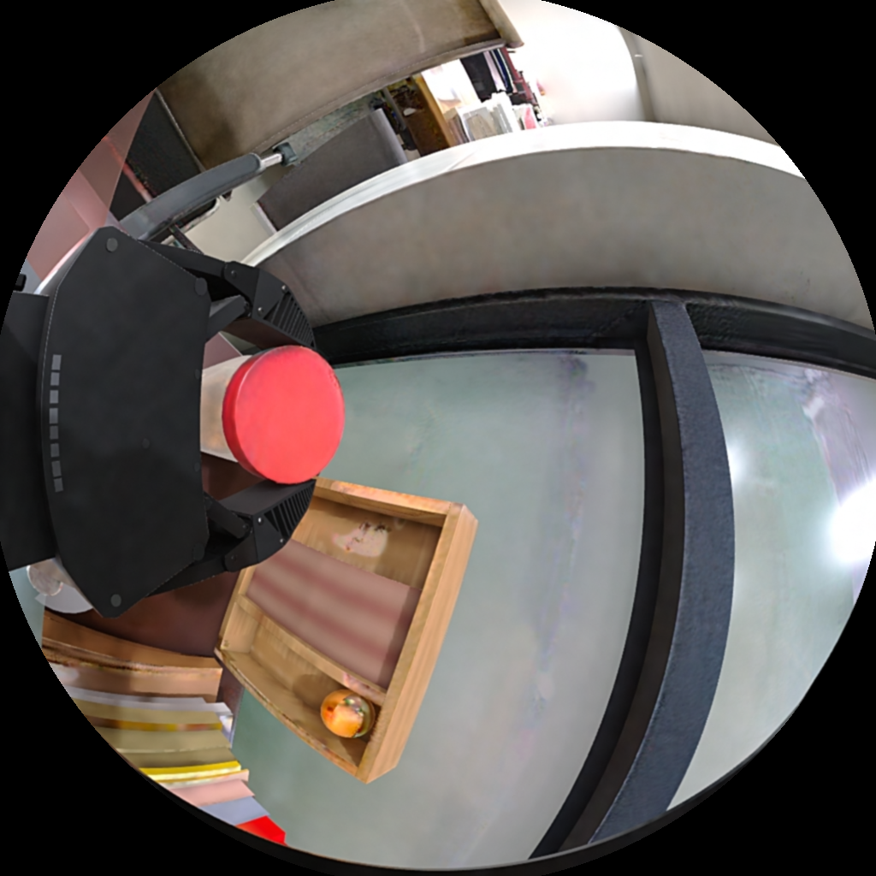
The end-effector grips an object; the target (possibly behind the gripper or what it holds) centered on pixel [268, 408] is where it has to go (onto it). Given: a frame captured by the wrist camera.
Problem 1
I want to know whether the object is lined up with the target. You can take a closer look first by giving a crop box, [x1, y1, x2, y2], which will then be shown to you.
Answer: [190, 310, 420, 540]
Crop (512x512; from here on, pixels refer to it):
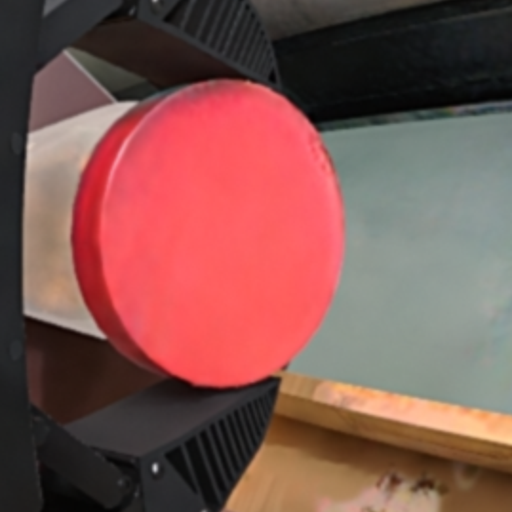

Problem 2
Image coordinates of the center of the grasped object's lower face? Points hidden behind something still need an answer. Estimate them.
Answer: (202, 233)

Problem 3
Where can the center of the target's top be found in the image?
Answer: (175, 220)

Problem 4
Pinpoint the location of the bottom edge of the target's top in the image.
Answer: (177, 339)

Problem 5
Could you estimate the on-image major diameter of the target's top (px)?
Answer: 236 px

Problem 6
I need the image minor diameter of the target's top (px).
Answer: 193 px

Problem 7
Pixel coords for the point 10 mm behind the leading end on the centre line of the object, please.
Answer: (224, 233)

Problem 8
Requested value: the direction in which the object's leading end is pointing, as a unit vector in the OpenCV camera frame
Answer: [-0.88, -0.06, 0.47]

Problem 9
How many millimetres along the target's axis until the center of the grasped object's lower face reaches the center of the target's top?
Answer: 20 mm

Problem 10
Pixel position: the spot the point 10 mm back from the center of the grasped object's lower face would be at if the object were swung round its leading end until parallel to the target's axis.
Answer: (224, 233)

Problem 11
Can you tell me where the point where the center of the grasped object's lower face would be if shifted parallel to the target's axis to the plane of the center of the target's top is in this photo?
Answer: (163, 232)

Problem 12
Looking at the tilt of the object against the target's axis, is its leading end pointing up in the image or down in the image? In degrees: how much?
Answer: 0 degrees

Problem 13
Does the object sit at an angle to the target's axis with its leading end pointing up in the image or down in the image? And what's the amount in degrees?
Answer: 0 degrees

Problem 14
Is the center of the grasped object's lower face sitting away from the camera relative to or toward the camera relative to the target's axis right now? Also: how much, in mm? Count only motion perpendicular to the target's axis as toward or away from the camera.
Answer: toward, 4 mm
